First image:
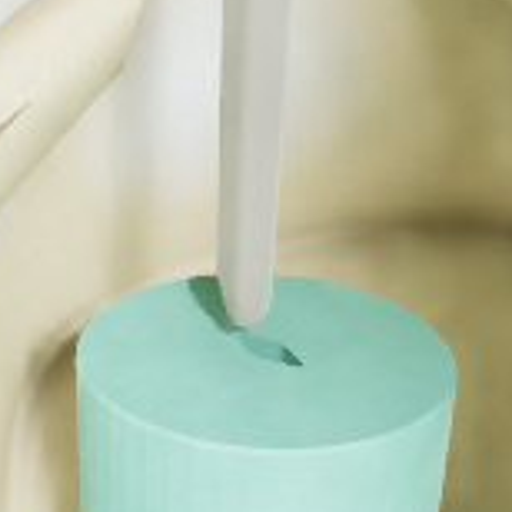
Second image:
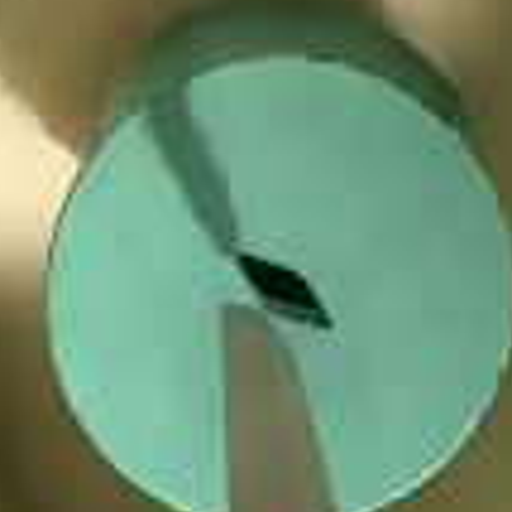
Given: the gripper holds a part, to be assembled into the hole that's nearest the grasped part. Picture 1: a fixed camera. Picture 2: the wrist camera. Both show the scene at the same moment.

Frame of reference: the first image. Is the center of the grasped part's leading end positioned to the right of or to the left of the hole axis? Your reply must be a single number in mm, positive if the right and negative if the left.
-3
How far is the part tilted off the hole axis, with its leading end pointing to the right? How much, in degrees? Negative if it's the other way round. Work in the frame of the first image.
2
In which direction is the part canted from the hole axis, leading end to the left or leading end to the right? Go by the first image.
Right
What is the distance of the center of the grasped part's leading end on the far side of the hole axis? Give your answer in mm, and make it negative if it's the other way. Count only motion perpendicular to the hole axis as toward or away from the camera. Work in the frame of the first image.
-2
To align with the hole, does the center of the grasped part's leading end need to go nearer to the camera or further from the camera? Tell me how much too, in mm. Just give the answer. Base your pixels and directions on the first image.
2 mm further
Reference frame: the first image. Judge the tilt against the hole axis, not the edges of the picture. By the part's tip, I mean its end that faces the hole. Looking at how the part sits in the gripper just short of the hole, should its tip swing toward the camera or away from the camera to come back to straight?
Its tip should swing 8° toward the camera.
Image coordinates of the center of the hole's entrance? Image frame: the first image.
(267, 349)
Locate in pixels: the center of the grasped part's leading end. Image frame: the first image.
(242, 322)
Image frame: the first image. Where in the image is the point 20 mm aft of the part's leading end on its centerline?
(245, 169)
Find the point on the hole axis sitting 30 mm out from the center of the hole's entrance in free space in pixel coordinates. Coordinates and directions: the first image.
(283, 106)
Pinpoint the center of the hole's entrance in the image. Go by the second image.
(284, 292)
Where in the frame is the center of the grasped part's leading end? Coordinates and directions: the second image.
(255, 318)
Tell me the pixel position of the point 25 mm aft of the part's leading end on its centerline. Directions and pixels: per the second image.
(264, 391)
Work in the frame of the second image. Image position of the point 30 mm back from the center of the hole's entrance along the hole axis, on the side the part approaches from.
(302, 324)
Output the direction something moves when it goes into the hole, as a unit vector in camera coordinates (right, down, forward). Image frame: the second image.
[-0.14, 0.02, 0.99]
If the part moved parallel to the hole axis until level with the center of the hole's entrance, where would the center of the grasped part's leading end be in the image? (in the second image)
(253, 314)
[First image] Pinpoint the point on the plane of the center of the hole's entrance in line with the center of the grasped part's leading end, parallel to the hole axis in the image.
(240, 354)
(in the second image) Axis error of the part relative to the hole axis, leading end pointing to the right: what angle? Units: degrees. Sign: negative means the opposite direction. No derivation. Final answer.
1
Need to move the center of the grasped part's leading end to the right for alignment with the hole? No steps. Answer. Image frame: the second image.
Yes
